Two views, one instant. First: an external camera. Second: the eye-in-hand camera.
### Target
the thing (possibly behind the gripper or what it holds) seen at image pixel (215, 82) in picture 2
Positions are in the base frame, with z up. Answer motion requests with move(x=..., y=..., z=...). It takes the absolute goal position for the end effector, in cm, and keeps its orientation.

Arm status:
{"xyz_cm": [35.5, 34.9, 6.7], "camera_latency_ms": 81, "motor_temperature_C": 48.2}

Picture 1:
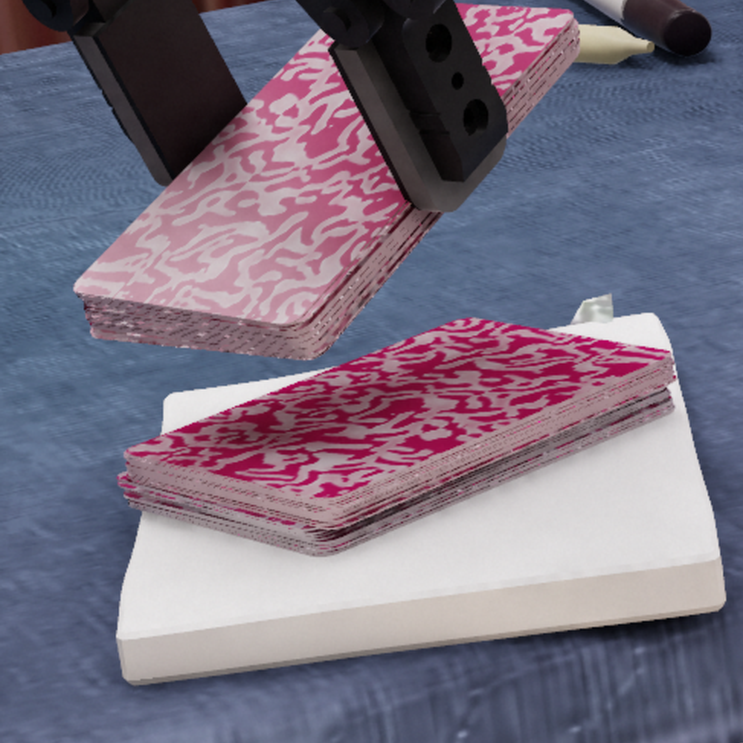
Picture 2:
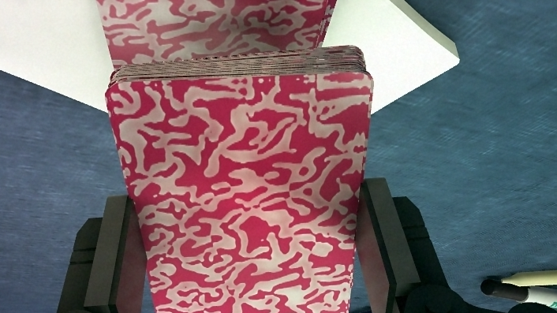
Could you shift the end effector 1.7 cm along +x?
move(x=37.2, y=34.9, z=6.7)

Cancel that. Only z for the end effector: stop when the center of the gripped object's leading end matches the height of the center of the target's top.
move(x=35.5, y=34.9, z=2.9)
